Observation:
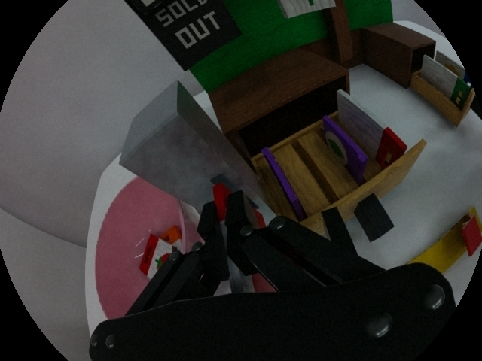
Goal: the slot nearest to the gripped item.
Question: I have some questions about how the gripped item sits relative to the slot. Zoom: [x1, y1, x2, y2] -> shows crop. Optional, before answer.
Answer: [160, 120, 340, 300]
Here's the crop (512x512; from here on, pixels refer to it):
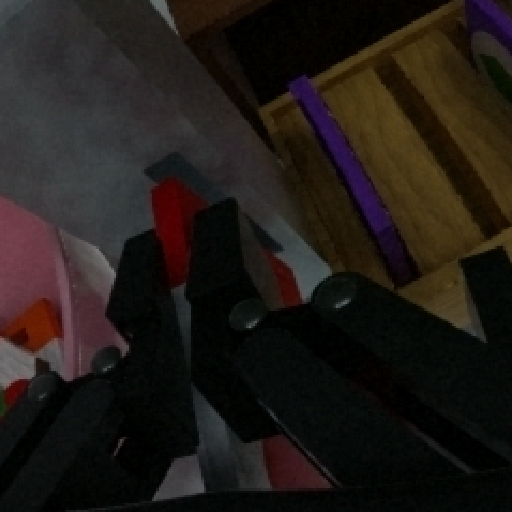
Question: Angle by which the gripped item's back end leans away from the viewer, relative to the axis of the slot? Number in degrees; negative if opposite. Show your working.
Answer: Leading end at (233, 236)
30 mm back along its center line: (272, 380)
If it were straight, that would be at (284, 377)
The difference has a component of 1.4 px toward the viewer
At about 1.11 px/mm, that's 1.4 / 1.11 = 1.3 mm
Its back end leans asin(1.3 / 30) = 2° that way, so its leading end points away from the viewer
=> -2
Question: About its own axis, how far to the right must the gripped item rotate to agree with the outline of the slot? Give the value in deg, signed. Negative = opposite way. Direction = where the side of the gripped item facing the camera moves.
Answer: +3
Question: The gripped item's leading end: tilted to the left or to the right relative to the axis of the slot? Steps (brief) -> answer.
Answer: Leading end at (233, 236)
30 mm back along its center line: (272, 380)
If it were straight, that would be at (284, 377)
The difference has a component of 12.7 px to the left
At about 5.85 px/mm, that's 12.7 / 5.85 = 2.2 mm
Its back end leans asin(2.2 / 30) = 4° that way, so its leading end points to the right
=> Right
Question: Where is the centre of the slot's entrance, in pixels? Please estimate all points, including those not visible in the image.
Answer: (227, 218)
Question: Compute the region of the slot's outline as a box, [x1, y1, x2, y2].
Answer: [141, 150, 285, 262]
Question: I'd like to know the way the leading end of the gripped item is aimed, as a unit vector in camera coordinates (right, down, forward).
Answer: [-0.22, -0.75, 0.62]
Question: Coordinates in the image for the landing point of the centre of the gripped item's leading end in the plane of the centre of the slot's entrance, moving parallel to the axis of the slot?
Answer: (228, 222)
